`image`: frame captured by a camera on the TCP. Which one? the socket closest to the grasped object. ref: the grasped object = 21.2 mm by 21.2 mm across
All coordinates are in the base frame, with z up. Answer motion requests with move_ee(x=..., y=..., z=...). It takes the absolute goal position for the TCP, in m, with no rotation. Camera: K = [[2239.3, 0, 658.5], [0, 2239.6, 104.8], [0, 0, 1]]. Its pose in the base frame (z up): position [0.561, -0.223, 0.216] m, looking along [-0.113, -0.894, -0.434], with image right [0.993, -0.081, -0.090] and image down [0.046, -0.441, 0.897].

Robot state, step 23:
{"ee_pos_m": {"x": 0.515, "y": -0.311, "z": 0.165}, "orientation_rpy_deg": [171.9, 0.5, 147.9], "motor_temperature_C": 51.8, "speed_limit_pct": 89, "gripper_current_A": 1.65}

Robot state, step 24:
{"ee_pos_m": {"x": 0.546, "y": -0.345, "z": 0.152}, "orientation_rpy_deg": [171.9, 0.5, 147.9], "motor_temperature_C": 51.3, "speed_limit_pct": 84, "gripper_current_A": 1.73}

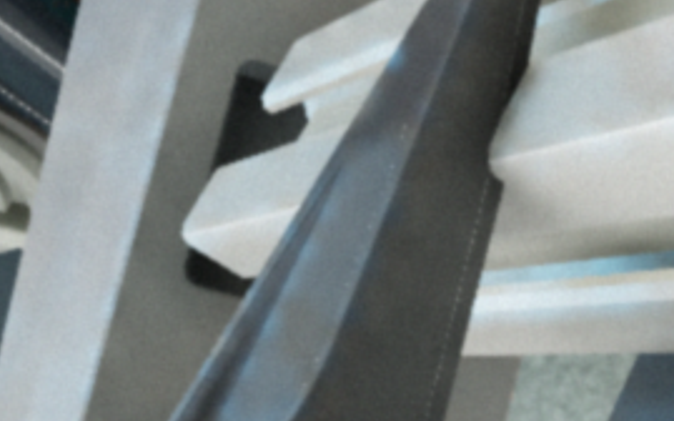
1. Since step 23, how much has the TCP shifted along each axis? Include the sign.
{"x": 0.031, "y": -0.034, "z": -0.013}
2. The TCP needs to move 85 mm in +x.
move_ee(x=0.631, y=-0.345, z=0.152)
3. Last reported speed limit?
84%
